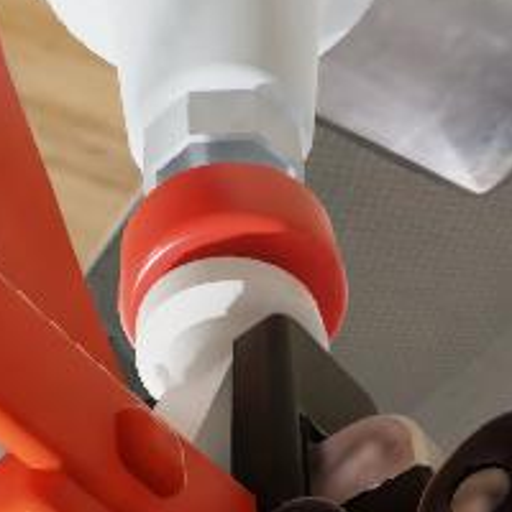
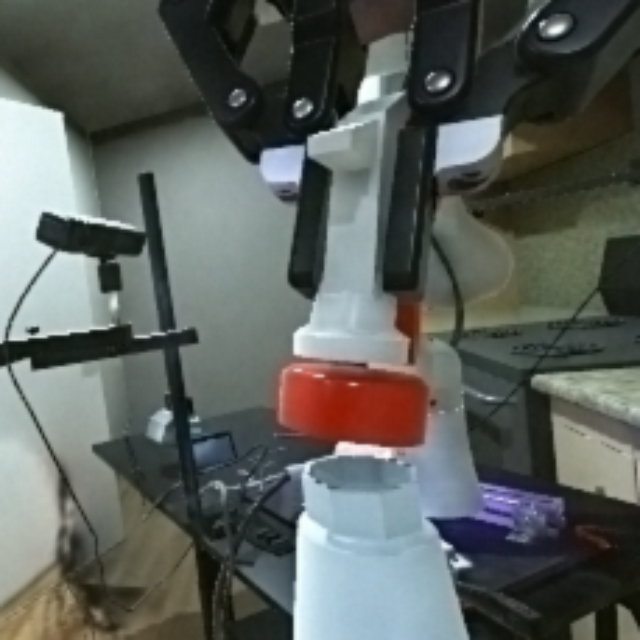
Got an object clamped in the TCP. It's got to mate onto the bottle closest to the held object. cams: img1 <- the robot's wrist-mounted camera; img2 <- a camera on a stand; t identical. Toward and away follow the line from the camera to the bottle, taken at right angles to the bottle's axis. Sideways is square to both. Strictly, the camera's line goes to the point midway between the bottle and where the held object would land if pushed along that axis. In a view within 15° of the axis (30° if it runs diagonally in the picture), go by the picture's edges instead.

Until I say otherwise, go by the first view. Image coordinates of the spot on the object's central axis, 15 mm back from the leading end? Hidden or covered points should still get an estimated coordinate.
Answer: (235, 313)
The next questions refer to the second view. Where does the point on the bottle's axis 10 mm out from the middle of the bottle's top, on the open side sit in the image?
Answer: (353, 433)
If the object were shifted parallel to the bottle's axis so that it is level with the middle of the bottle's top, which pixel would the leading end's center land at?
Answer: (352, 473)
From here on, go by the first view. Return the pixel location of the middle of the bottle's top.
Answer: (224, 194)
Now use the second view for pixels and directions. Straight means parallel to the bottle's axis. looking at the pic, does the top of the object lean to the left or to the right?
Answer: right
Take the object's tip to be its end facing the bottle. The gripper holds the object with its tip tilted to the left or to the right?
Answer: The tip is tilted to the left.
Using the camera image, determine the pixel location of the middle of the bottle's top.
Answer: (357, 471)
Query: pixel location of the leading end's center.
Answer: (347, 428)
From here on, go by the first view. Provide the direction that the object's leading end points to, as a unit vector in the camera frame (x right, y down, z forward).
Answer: [-0.07, -0.44, 0.90]
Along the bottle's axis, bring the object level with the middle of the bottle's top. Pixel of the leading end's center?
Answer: (225, 203)
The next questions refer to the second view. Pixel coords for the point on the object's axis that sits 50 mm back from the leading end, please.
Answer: (363, 232)
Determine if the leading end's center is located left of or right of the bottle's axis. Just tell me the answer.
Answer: Left
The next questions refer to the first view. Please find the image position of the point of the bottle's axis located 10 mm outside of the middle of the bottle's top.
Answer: (226, 238)
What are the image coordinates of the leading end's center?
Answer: (228, 254)
